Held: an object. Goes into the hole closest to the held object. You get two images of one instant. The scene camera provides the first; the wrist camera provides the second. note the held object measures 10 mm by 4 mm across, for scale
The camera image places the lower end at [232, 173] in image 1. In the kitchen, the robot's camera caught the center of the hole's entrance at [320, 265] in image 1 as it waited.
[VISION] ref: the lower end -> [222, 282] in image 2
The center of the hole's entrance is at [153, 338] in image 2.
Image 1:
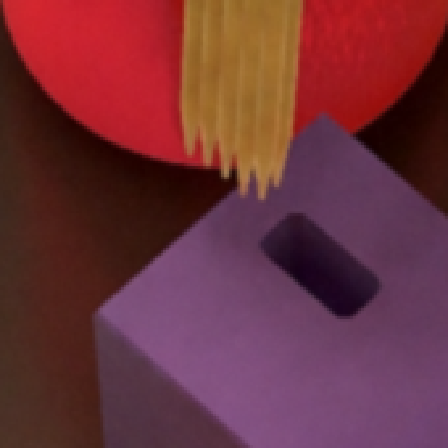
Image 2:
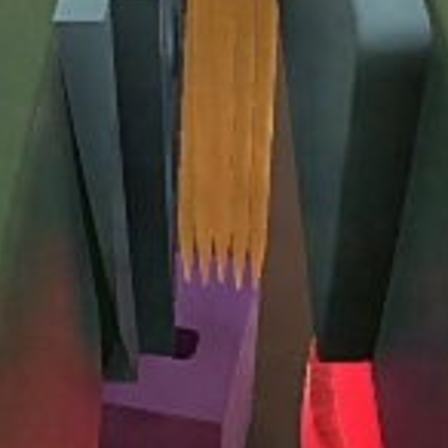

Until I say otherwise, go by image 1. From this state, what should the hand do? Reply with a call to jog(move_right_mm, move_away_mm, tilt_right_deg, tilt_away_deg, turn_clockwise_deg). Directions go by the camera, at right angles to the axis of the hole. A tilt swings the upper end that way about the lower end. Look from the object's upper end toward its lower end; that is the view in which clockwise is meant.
jog(7.7, -4.0, -3, -3, 6)
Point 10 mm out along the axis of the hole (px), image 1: [320, 210]
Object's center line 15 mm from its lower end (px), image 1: [238, 79]
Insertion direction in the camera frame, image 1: [0.06, 0.41, 0.91]
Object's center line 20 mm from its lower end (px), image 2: [223, 162]
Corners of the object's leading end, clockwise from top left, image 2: [188, 271], [258, 276], [257, 293], [185, 287]
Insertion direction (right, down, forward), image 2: [-0.04, 0.89, 0.46]
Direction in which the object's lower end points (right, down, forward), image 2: [-0.02, 0.86, 0.52]
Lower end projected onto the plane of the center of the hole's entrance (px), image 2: [220, 333]
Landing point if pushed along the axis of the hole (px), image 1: [233, 227]
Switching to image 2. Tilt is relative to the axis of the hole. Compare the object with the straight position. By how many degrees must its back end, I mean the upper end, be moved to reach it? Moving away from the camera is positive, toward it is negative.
+3.8°
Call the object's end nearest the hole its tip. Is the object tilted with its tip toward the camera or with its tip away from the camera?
It's tilted 3.8° with its tip away from the camera.
